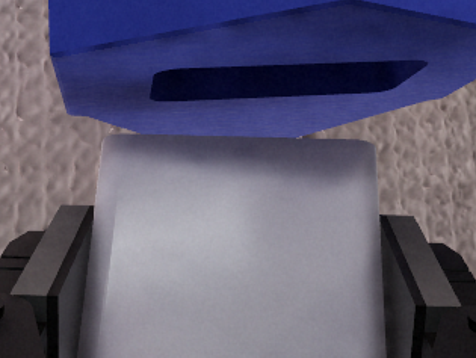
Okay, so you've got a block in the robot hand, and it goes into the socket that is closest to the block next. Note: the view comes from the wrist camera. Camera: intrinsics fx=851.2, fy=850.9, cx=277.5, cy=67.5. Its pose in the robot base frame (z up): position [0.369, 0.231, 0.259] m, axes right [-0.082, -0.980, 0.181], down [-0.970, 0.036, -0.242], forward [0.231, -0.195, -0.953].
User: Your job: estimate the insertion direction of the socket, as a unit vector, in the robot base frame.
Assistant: [1.00, 0.00, 0.00]
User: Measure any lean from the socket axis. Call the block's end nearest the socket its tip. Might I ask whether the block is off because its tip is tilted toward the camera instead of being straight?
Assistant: No
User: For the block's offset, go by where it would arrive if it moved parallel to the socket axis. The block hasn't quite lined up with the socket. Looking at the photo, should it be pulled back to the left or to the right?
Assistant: It should be pulled back to the right.
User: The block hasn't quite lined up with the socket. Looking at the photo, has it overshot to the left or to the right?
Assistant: It has overshot to the left.
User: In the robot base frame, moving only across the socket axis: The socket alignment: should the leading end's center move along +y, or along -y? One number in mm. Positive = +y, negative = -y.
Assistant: -9.1
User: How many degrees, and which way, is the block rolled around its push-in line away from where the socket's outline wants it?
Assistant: 8° counterclockwise.
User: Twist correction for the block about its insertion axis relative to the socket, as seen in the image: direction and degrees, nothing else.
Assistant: clockwise 8°
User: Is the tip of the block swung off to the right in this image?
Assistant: Yes.
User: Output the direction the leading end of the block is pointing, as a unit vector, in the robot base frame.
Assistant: [0.96, -0.13, -0.24]
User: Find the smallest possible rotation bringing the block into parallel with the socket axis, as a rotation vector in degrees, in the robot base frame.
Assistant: [0, -14, 8]
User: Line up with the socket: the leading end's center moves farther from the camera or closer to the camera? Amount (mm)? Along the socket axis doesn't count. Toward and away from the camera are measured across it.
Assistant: 2.7 mm closer
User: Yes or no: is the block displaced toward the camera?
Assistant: No
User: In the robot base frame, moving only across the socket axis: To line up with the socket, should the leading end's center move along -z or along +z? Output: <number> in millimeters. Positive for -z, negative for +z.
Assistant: -4.4
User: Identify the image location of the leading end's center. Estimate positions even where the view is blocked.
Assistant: (239,165)
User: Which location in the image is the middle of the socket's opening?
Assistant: (284,82)
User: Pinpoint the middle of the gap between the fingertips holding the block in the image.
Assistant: (237,269)
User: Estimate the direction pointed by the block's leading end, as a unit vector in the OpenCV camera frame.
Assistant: [0.01, -0.88, 0.48]
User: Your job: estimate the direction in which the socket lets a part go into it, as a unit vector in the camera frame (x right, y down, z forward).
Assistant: [-0.08, -0.97, 0.23]
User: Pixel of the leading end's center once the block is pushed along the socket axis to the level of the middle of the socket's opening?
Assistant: (234,89)
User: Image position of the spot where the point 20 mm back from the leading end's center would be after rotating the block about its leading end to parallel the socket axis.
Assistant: (247,273)
